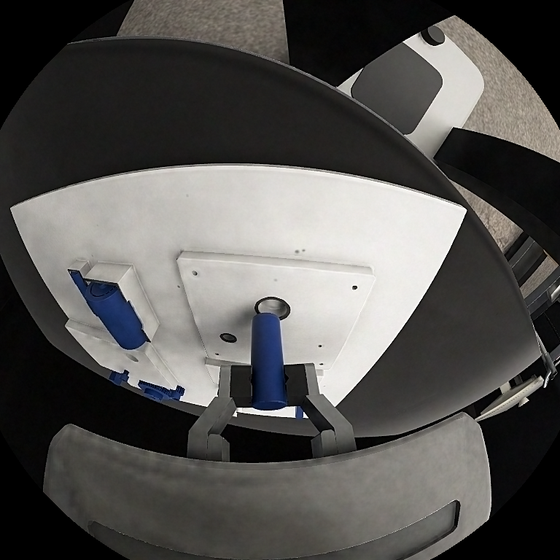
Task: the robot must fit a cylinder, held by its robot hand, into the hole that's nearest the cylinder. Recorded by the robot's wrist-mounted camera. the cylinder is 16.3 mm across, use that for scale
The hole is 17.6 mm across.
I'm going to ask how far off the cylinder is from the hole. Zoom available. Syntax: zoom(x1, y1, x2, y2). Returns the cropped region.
zoom(180, 270, 340, 430)
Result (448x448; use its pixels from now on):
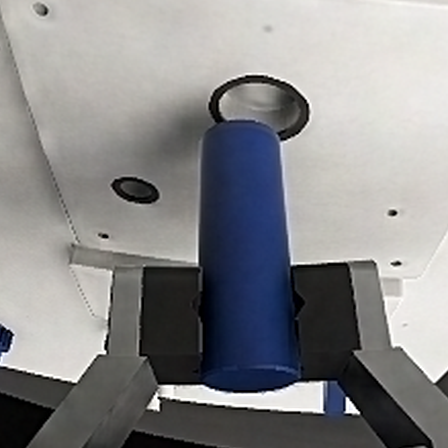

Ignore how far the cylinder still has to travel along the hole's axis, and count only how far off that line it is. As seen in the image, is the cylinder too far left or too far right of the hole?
Too far left

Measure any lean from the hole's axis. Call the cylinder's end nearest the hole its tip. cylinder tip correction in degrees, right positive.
7

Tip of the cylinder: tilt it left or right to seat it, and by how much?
Right by 7°

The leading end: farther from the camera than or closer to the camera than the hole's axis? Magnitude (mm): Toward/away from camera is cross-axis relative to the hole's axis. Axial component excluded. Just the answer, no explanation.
closer, 2 mm

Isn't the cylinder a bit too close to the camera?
Yes

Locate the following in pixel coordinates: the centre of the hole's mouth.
(259, 111)

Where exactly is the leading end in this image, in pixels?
(239, 142)

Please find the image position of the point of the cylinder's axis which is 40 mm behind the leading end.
(247, 327)

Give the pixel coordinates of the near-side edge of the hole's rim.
(262, 83)

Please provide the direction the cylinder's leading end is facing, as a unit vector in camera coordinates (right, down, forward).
[-0.07, -0.66, 0.75]

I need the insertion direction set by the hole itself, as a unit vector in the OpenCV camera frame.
[0.06, -0.65, 0.76]

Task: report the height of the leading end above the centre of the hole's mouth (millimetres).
11 mm

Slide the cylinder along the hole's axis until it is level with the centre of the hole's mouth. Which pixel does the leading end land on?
(245, 104)

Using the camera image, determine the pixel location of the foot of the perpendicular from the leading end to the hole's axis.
(254, 149)
